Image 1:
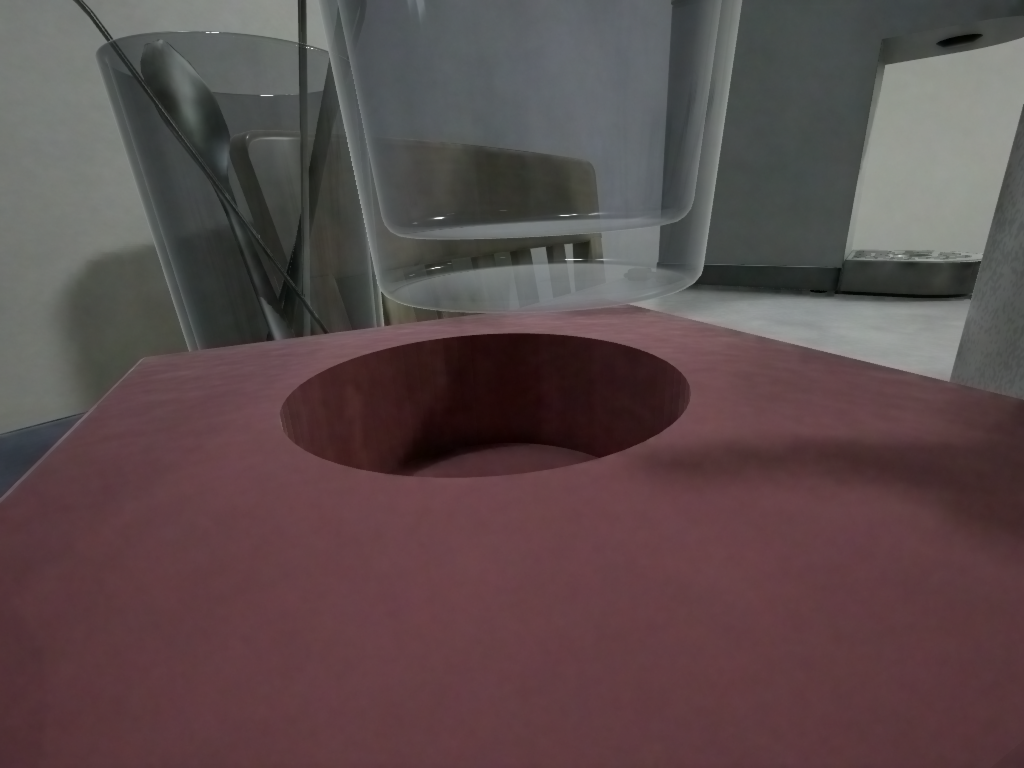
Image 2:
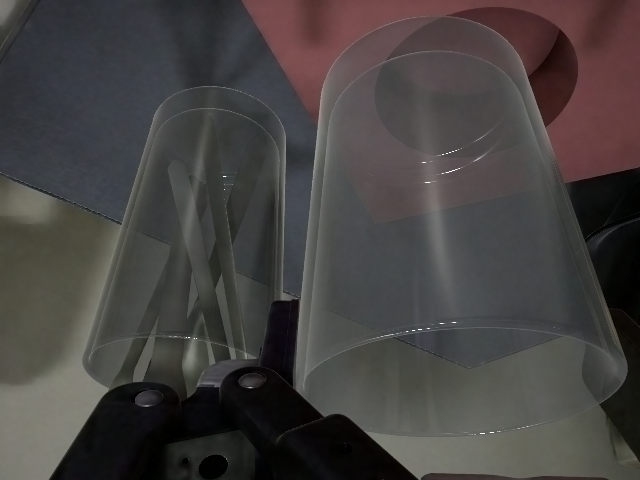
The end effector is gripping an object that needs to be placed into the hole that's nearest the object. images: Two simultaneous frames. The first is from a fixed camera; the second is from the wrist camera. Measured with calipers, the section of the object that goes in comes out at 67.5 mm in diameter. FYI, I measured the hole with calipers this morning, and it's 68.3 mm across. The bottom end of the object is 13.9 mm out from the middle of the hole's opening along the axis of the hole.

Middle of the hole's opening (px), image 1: [487, 379]
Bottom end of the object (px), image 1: [537, 282]
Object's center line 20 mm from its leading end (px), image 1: [533, 178]
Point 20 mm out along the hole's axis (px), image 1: [480, 264]
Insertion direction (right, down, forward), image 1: [0.04, 0.94, 0.33]
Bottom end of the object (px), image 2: [420, 96]
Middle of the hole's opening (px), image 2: [473, 92]
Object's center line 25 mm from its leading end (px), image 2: [427, 156]
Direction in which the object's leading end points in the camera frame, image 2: [0.01, -0.84, 0.54]
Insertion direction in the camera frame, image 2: [0.03, -0.83, 0.55]
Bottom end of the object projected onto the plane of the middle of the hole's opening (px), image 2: [418, 67]
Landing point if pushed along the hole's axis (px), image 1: [539, 346]
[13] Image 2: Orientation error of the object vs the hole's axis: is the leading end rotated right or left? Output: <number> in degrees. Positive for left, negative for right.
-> +1
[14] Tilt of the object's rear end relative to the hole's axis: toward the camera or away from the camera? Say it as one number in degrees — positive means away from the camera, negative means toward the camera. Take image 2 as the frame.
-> +1
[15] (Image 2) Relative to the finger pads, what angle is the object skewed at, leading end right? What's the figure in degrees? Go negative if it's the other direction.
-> 0
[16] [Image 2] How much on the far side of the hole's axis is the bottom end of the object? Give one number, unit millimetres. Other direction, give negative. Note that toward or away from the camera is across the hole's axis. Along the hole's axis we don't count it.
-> -15.6
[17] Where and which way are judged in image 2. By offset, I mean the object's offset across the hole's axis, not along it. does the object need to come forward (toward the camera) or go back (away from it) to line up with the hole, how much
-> back, 15.6 mm
